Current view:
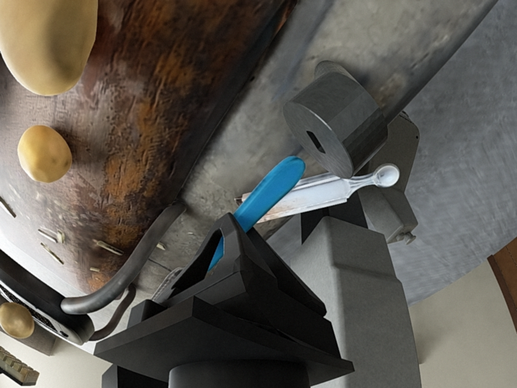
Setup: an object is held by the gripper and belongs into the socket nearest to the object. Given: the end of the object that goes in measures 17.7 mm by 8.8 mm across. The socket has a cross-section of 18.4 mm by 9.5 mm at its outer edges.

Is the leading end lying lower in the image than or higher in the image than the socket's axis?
lower
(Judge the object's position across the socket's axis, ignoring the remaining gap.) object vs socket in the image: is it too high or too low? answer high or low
low
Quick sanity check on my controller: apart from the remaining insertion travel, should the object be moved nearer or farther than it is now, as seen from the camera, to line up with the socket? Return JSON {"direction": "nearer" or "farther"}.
{"direction": "nearer"}
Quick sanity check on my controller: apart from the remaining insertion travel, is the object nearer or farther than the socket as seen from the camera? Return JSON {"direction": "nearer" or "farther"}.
{"direction": "farther"}
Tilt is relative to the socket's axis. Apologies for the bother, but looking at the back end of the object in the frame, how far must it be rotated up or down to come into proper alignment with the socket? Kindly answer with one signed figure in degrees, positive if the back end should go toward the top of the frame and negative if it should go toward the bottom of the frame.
+5°
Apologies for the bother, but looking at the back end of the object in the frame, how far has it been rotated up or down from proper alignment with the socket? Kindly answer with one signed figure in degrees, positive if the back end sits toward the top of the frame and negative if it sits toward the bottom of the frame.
-5°
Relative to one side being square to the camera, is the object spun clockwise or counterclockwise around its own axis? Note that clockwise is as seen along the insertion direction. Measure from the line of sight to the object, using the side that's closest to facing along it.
clockwise
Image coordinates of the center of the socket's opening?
(316, 142)
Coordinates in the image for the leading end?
(300, 159)
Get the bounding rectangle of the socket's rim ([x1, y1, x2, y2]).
[306, 130, 325, 153]
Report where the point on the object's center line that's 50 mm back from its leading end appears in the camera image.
(249, 214)
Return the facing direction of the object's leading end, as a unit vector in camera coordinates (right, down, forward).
[0.69, -0.73, 0.02]
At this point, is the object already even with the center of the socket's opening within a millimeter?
no
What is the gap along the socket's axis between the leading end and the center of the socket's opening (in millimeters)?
13 mm
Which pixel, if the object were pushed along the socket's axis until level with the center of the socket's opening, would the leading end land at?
(314, 146)
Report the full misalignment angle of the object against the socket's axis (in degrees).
5°
